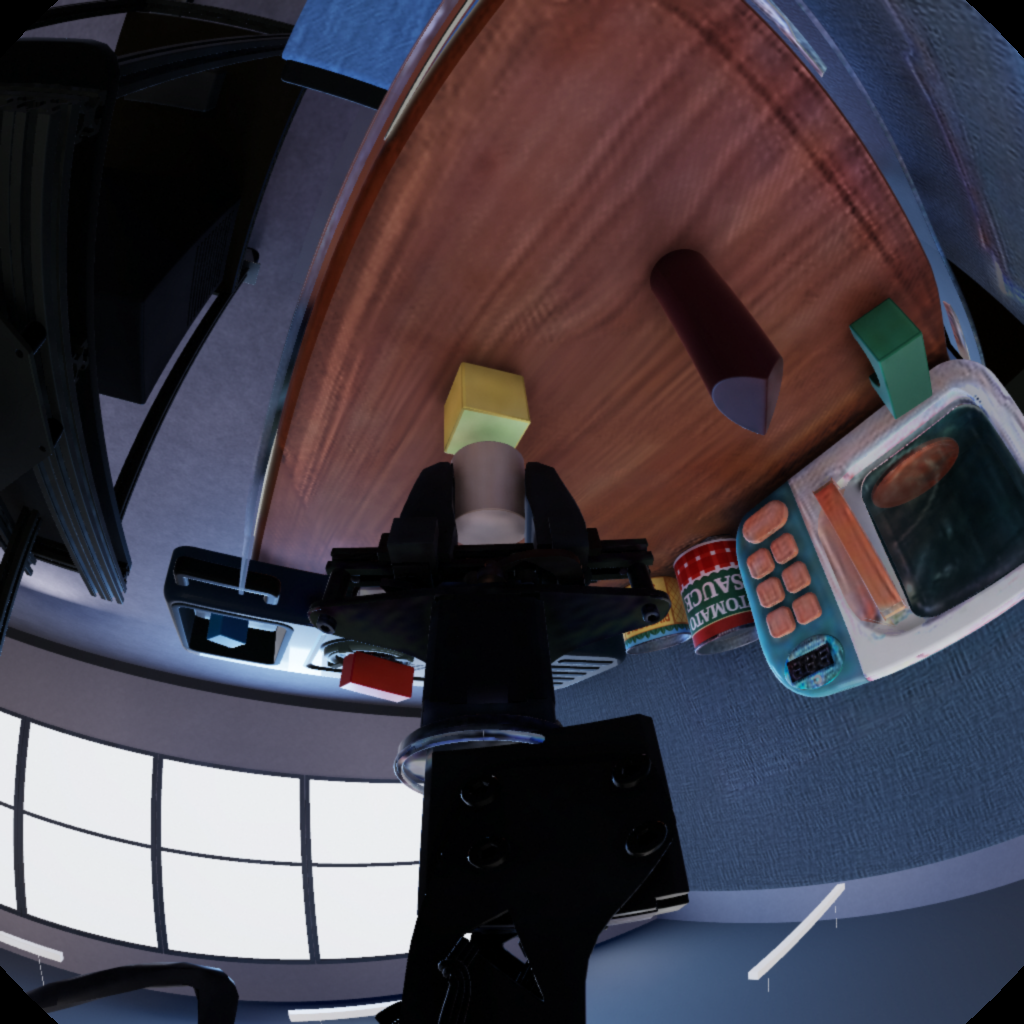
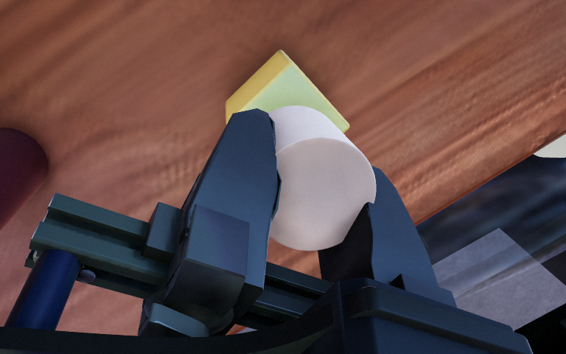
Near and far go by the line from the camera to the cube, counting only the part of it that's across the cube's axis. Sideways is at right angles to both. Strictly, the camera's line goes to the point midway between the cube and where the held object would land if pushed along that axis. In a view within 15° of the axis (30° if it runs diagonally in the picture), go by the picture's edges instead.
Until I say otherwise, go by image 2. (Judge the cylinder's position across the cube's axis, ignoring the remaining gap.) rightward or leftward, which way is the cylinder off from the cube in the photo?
leftward

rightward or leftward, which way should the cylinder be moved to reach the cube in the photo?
rightward

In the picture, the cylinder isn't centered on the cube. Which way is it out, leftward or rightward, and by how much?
Leftward, 2.6 mm

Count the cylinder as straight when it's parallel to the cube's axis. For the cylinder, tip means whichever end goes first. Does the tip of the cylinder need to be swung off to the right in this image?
Yes.

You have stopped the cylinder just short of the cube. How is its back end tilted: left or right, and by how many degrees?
Right, 2°

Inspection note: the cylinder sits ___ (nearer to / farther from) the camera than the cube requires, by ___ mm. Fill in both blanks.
Farther from, 2.6 mm

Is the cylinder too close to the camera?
No.

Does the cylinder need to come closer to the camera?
Yes.
